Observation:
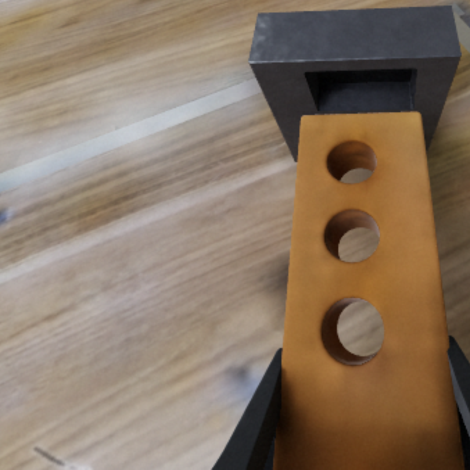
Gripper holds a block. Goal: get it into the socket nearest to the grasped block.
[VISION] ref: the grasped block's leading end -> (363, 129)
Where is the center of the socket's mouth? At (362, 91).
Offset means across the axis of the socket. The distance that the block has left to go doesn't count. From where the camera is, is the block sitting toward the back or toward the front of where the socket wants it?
front

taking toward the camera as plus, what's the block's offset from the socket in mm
+13 mm

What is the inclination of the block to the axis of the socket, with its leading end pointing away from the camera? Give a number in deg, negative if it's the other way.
-1

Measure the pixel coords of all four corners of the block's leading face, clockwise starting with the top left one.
(301, 114), (425, 110), (417, 143), (313, 146)

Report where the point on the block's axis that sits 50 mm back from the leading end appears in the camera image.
(365, 243)

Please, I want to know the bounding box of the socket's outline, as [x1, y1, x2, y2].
[303, 68, 421, 111]

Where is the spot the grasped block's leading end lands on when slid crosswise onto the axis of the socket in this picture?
(363, 143)

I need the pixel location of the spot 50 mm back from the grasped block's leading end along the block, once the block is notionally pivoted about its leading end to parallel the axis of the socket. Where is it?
(365, 243)

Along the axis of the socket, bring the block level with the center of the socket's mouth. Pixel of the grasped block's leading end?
(362, 75)
